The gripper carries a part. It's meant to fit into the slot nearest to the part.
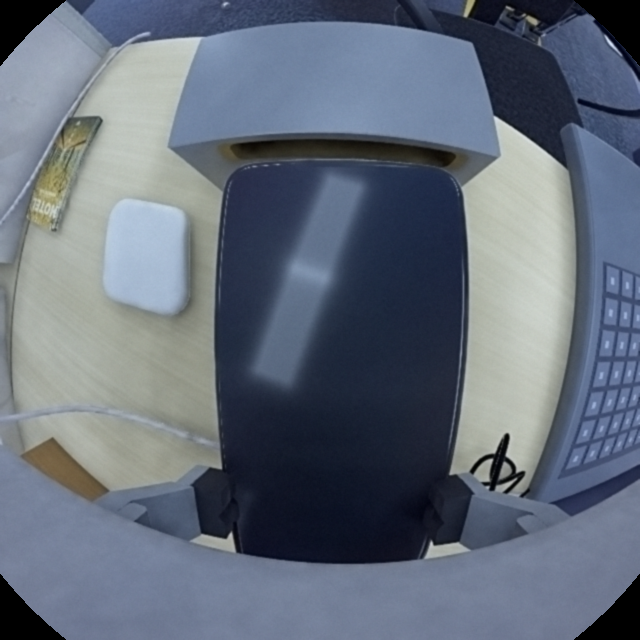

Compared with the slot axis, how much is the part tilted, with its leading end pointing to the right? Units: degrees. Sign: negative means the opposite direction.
-2
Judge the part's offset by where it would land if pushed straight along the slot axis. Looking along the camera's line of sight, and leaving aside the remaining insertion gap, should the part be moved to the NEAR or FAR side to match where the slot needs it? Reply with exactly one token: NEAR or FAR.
FAR
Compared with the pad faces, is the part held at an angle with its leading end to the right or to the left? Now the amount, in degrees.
0 degrees
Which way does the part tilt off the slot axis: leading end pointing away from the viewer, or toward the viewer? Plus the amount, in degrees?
5 degrees away
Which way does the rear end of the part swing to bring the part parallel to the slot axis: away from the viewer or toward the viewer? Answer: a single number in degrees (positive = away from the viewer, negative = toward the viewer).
5
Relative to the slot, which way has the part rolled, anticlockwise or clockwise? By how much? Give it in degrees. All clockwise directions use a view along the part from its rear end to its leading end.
0 degrees
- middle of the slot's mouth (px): (343, 148)
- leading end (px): (343, 164)
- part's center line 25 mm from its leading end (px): (343, 241)
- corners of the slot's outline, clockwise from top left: (226, 144), (459, 153), (446, 168), (238, 159)
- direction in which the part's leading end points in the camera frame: [0.02, -1.00, -0.02]
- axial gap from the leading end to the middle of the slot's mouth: 7.5 mm
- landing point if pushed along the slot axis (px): (344, 143)
